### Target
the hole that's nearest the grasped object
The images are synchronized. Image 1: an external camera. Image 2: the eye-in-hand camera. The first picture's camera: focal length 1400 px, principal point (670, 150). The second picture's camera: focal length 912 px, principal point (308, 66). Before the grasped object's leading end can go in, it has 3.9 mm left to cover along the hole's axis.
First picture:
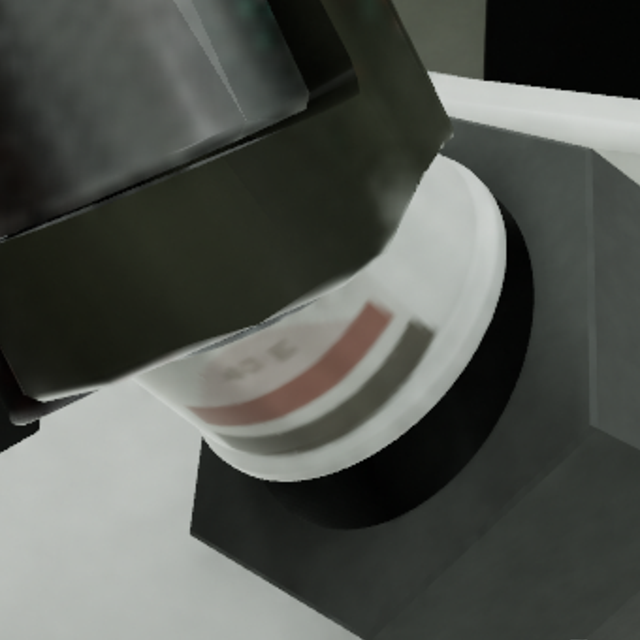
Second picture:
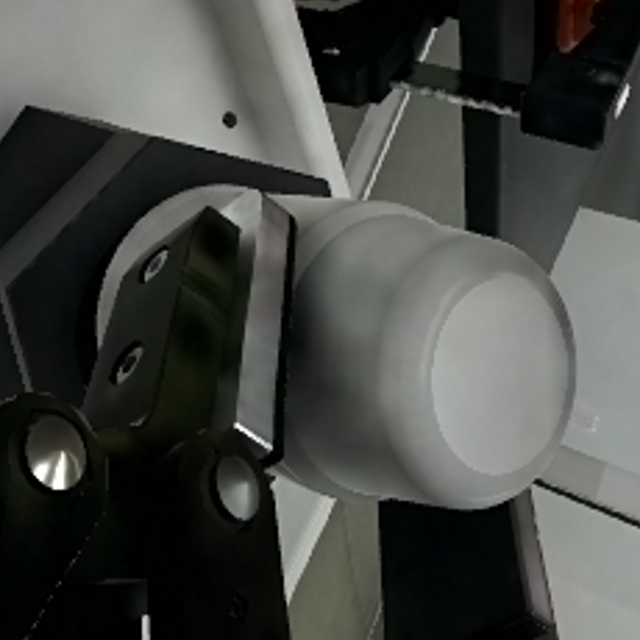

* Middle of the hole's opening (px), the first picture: (383, 343)
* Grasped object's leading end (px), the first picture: (355, 314)
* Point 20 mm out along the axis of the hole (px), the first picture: (265, 286)
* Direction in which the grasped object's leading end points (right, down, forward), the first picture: [0.45, 0.59, 0.67]
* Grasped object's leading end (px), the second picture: (216, 312)
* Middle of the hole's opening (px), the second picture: (204, 325)
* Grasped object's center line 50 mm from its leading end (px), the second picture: (391, 350)
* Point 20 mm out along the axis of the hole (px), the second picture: (240, 351)
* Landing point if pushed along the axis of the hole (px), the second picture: (209, 308)
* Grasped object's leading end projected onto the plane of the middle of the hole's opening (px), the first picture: (376, 325)
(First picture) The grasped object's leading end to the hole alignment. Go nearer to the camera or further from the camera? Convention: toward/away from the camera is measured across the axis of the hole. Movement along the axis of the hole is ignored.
Nearer
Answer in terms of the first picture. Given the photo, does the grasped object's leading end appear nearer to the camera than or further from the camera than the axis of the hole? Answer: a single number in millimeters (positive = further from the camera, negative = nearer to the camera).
2.7
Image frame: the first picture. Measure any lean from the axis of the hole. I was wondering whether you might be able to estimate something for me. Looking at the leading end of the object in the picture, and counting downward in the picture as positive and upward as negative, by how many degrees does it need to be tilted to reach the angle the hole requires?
-10.3°
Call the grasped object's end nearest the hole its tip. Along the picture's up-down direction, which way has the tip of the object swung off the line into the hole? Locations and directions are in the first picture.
Downward
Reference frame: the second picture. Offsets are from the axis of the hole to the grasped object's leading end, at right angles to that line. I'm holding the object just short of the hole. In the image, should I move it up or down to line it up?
down
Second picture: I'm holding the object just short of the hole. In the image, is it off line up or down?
up
